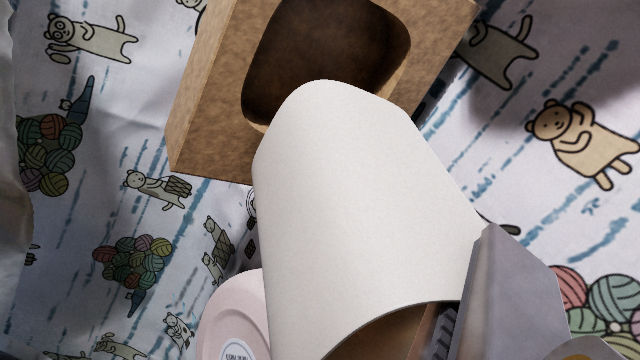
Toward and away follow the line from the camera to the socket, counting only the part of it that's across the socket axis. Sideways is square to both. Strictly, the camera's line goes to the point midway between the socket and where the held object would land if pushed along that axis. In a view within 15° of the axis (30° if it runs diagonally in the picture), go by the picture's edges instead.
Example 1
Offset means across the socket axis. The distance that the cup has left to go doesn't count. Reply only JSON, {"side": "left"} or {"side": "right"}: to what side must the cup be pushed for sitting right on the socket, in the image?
{"side": "right"}
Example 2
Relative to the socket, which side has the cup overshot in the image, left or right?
Left
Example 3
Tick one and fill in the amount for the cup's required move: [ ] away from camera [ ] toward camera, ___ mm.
Toward camera, 26.4 mm
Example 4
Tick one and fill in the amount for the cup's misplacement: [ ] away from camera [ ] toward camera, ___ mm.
Away from camera, 26.4 mm
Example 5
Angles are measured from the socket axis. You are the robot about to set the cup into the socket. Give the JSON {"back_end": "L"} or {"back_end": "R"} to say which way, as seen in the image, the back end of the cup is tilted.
{"back_end": "L"}
